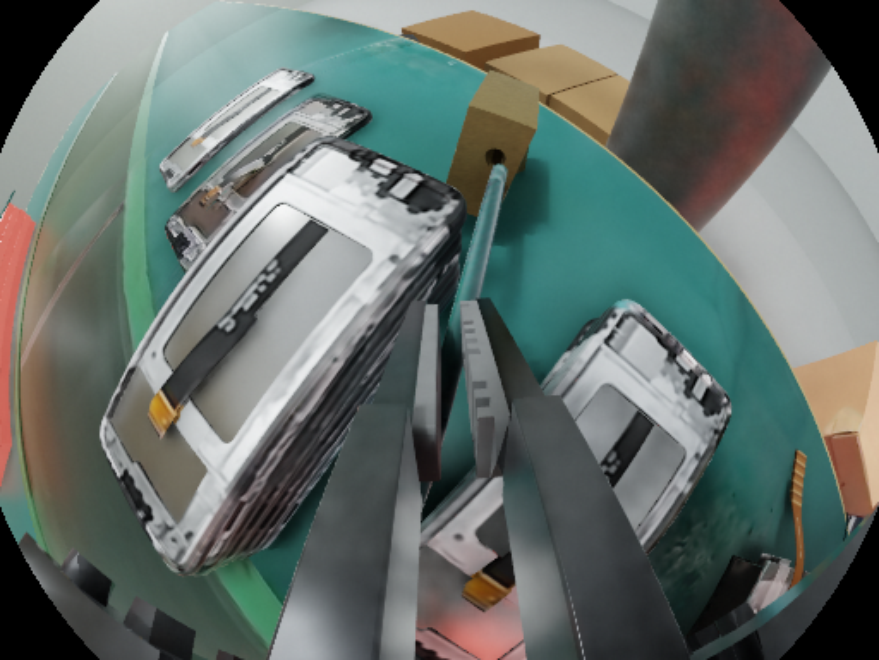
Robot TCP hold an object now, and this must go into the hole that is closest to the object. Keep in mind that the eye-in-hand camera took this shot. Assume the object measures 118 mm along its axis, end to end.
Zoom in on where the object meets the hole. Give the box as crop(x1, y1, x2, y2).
crop(440, 90, 620, 270)
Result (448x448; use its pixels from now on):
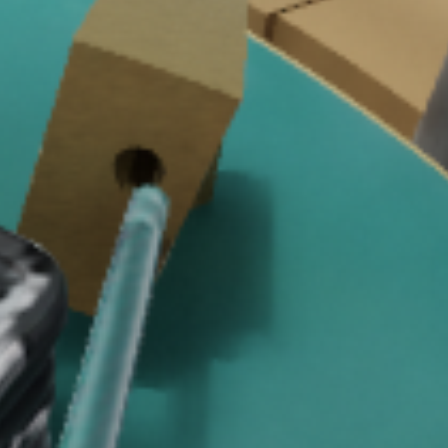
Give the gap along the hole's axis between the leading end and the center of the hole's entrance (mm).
4
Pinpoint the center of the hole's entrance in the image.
[139, 172]
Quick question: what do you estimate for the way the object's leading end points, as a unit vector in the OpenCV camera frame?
[0.26, -0.89, 0.37]
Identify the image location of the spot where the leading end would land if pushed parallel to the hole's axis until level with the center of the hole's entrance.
[155, 185]
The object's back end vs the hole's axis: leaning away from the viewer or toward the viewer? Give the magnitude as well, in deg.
6 deg away
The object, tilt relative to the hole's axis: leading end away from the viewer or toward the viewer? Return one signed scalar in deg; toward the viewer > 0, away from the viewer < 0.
6
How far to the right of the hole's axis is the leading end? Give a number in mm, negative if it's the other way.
3
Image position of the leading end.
[151, 200]
